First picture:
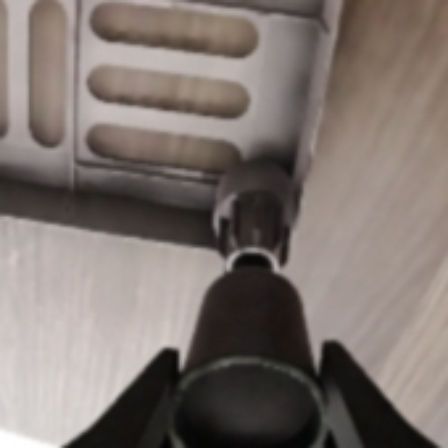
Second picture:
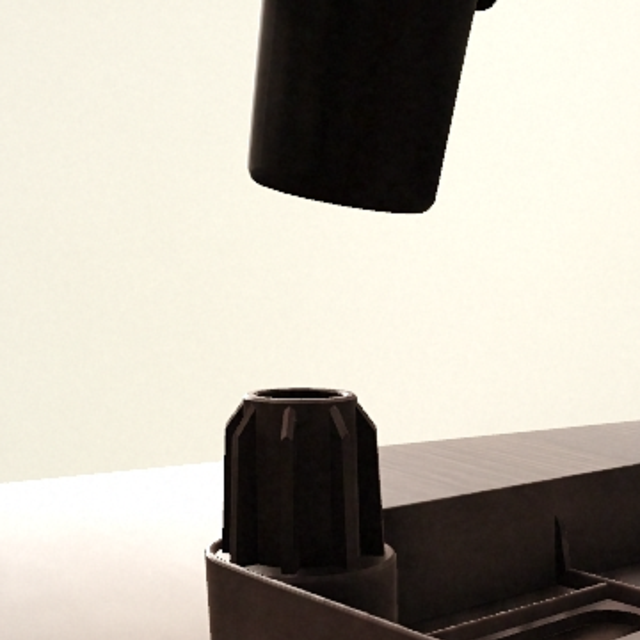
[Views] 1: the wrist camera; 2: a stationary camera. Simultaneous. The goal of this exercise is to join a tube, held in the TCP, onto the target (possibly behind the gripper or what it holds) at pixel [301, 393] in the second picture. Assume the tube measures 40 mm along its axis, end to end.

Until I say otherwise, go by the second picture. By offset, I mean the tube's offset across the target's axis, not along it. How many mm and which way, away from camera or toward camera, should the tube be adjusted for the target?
6.1 mm away from the camera.

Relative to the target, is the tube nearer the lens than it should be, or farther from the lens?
Nearer

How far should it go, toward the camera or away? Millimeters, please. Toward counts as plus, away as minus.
-6.1 mm

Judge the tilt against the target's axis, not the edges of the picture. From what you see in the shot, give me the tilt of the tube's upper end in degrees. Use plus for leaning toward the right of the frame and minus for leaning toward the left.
8.4°

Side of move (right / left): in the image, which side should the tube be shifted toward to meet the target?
Left

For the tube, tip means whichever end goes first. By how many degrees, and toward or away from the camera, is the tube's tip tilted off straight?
9.5 degrees, away from the camera.

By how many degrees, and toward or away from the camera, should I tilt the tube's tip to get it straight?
9.5 degrees, toward the camera.

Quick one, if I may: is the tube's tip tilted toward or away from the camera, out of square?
Away
